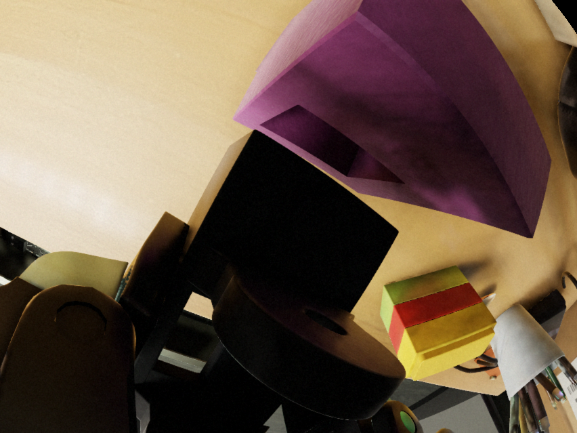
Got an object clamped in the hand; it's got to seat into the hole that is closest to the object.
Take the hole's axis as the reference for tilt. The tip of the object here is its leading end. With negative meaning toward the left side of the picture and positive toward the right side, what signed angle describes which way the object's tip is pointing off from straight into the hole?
+3.2°
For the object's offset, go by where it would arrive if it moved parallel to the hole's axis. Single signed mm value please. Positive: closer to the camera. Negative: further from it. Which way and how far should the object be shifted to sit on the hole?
-17.2
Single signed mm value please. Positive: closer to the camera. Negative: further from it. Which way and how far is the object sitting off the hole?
17.2
